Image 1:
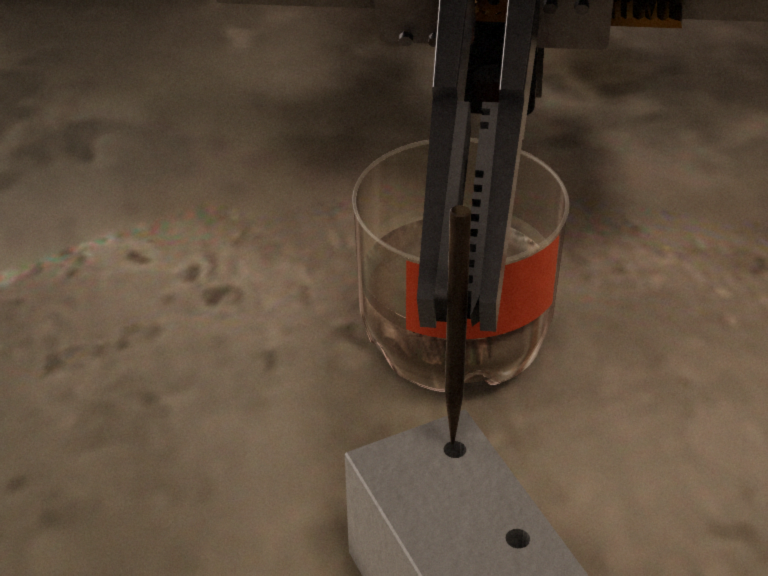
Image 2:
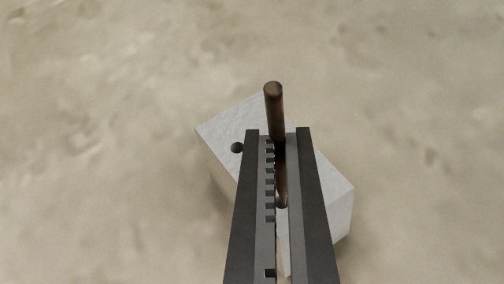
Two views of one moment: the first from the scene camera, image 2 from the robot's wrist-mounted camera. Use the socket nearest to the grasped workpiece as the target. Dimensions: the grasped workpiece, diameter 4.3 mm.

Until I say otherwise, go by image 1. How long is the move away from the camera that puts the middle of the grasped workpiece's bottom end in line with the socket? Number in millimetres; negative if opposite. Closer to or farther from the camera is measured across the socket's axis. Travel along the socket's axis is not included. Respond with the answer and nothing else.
-1.6
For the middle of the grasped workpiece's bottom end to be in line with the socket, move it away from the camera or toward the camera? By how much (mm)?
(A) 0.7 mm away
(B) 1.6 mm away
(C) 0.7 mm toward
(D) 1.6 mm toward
D
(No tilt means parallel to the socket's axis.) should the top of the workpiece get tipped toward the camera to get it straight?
yes
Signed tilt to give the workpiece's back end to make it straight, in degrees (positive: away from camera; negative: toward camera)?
-4°
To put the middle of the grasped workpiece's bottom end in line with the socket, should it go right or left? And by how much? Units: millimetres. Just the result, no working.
right, 0.6 mm
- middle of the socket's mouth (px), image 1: (454, 449)
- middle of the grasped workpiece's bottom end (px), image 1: (452, 443)
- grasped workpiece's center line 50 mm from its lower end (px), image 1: (458, 270)
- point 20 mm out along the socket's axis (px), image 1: (457, 389)
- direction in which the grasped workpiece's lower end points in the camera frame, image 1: [0.01, 0.81, 0.59]
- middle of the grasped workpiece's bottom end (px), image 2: (284, 205)
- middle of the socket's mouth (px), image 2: (281, 202)
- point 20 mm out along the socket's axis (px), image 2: (278, 171)
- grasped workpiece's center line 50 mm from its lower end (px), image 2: (276, 124)
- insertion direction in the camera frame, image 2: [0.11, 0.58, 0.81]
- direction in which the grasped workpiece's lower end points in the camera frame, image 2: [0.10, 0.52, 0.85]
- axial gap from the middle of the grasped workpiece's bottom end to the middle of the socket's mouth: 0.3 mm
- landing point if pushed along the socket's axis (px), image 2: (284, 206)
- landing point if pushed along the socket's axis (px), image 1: (452, 444)
